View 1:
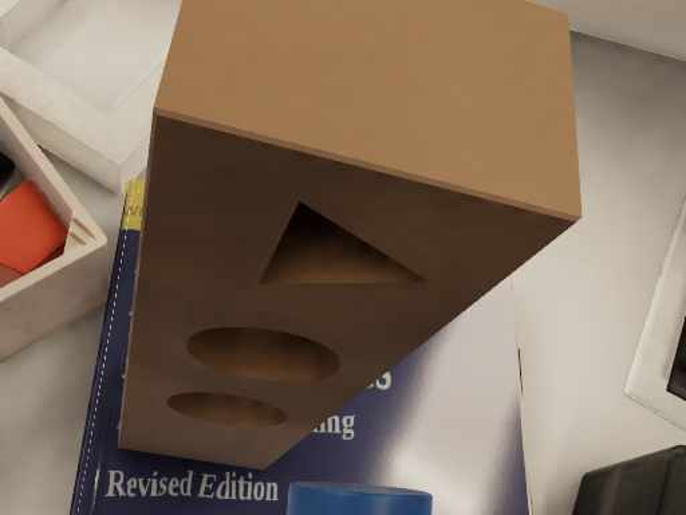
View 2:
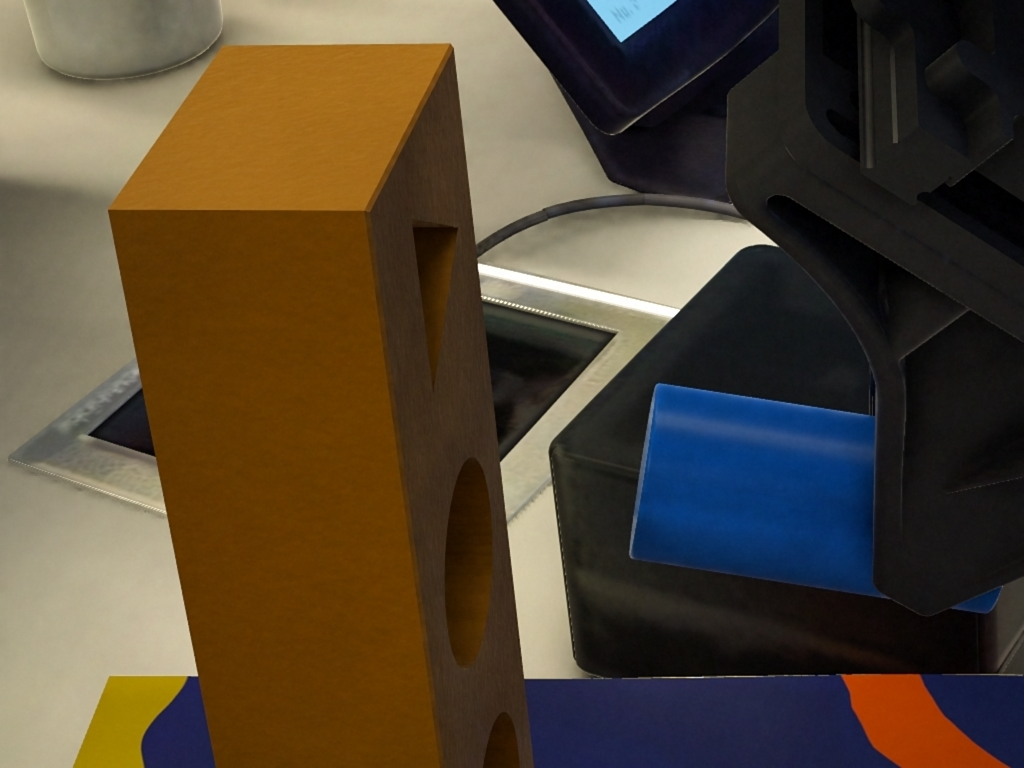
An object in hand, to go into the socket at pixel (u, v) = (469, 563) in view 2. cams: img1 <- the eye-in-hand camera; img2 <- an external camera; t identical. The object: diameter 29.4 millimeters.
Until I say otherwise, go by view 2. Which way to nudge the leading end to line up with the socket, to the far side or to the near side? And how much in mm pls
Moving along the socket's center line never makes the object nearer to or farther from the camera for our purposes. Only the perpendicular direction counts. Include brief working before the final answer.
View 2: leading end at (642, 470), socket at (469, 563)
View 1: leading end at (360, 487), socket at (263, 356)
Let g be the gap along the axis, d the offset away from view 2's camera, and s the offset downward in view 2
s ≈ -15.9 mm
In view 2 it looks 28.1 mm out along the axis: 0.98 g + 0.22 d = 28.1
In view 1 it looks 23.7 mm across the axis (right is positive): 0.73 d - 0.68 s = 23.7
Solving: g = 24.7 mm, d = 17.7 mm
=> 17.7 mm to the near side
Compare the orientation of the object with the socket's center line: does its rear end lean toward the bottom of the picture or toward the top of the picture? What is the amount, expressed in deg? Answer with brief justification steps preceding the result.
Leading end at (642, 470)
30 mm back along its center line: (821, 498)
If it were straight, that would be at (824, 475)
The difference has a component of 22.6 px toward the bottom of the picture
At about 6.09 px/mm, that's 22.6 / 6.09 = 3.7 mm
Its rear end leans asin(3.7 / 30) = 7° that way, so its leading end points toward the top of the picture
=> 7° down
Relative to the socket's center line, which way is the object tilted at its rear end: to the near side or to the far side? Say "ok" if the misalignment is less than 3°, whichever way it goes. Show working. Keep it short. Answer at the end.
If it were straight, the object would be seen about 81° from end-on
It's seen about 92° from end-on
Its rear end leans 92 - 81 = 11° to the far side, so its leading end points to the near side
=> far side
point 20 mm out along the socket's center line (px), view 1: (249, 449)
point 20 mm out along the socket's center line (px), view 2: (592, 567)
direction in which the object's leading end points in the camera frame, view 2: [-0.99, -0.15, 0.03]
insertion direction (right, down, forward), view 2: [-0.98, -0.02, 0.21]
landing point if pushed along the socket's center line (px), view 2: (495, 466)
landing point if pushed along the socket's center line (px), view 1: (370, 371)
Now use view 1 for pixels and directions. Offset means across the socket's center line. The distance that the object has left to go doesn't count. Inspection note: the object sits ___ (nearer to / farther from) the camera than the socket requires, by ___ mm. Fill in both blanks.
Farther from, 2.1 mm
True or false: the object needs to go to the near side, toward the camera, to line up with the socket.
True
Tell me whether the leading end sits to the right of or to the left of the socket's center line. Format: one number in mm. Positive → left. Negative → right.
-23.6
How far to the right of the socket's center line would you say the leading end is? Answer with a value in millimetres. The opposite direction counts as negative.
23.6
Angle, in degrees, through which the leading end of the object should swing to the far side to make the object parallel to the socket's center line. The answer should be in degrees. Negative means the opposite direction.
13
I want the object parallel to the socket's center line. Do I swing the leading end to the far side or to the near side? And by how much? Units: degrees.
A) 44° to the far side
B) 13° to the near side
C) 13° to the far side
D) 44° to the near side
C
